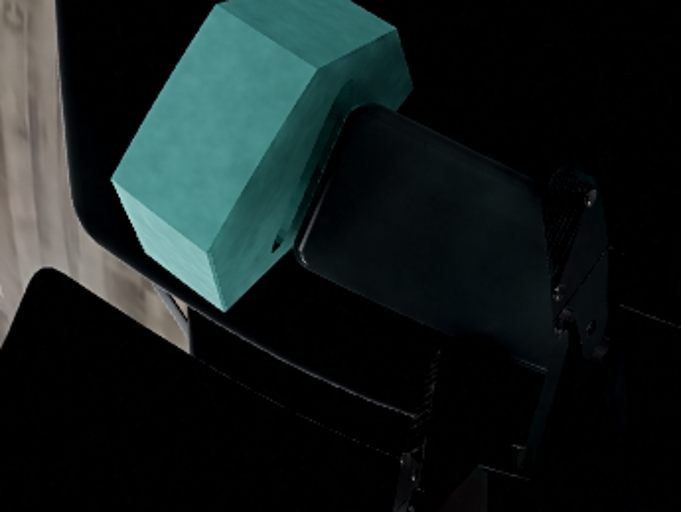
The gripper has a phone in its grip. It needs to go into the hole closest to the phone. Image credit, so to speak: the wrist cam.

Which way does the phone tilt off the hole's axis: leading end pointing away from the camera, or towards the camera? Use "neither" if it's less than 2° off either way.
Towards
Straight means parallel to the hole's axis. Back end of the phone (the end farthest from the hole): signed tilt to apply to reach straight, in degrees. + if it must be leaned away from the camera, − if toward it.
-7°
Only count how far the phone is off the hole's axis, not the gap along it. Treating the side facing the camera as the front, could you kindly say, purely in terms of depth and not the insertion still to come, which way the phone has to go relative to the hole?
Toward the front
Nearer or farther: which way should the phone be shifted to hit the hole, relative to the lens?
Nearer
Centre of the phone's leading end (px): [318, 182]
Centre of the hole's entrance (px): [307, 173]
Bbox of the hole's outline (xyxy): [271, 82, 352, 252]
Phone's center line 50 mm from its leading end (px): [467, 253]
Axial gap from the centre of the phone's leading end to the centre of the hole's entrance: 2 mm
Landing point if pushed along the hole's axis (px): [311, 177]
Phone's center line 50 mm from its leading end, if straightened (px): [460, 271]
